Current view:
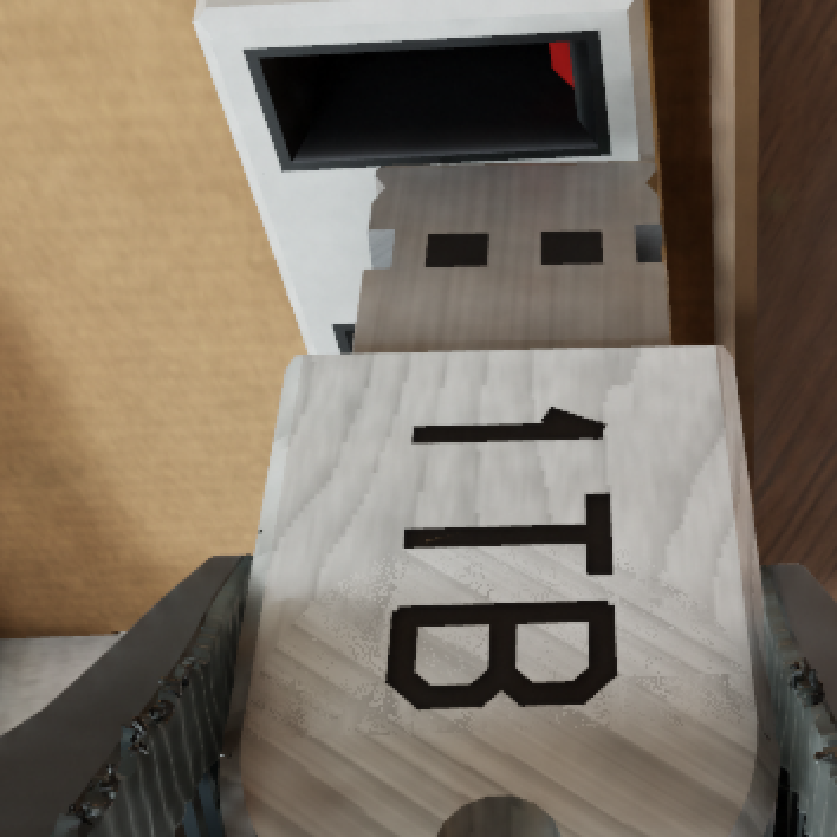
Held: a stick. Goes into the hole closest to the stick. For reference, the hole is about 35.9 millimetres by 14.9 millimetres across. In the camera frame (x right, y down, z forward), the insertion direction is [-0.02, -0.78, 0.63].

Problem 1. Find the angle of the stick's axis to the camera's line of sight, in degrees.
37.3 deg

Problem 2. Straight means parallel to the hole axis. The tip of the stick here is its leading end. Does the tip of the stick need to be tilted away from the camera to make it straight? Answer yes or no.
no

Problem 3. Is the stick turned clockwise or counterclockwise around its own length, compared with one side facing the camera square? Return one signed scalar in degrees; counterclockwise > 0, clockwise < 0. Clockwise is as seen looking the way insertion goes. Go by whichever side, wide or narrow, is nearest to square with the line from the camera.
3.1

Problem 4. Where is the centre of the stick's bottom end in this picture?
[518, 198]

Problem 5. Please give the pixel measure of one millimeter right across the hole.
8.1

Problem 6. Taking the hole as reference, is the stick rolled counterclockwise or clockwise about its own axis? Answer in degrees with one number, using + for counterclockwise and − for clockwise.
-3.8

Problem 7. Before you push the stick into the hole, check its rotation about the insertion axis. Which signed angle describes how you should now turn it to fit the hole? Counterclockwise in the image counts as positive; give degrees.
+3.8°

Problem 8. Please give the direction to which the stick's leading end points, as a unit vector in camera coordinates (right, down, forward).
[-0.04, -0.64, 0.77]

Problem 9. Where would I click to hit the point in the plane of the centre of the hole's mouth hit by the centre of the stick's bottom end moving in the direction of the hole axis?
[520, 140]

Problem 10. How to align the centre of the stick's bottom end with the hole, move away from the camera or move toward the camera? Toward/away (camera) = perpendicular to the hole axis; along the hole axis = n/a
Toward

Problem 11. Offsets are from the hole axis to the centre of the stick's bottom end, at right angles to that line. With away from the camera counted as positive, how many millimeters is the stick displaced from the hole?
6 mm

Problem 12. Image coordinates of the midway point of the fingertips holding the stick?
[509, 613]

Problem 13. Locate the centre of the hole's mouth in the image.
[433, 103]

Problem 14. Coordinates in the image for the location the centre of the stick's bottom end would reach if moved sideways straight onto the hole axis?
[428, 162]

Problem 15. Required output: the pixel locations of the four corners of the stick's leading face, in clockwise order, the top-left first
[378, 160], [654, 154], [652, 234], [387, 240]

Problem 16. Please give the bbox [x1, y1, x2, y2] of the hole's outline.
[261, 42, 595, 160]

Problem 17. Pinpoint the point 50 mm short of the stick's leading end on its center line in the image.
[512, 496]

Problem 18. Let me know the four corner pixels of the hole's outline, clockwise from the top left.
[261, 59], [584, 42], [595, 145], [293, 160]
